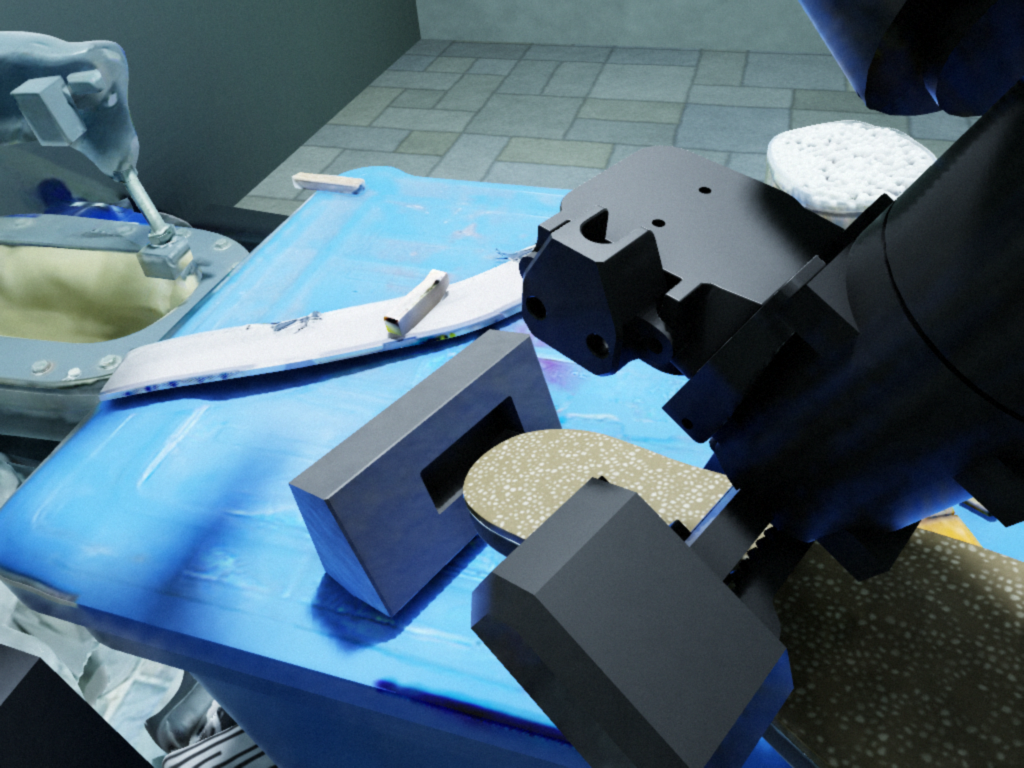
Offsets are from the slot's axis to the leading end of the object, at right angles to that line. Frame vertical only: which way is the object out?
Toward the bottom
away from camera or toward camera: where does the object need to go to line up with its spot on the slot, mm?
toward camera, 10.2 mm
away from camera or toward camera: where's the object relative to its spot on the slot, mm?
away from camera, 10.2 mm
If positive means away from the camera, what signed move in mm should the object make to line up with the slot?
-10.2 mm
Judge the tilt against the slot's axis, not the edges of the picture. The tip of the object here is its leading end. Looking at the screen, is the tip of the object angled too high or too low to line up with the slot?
Too high
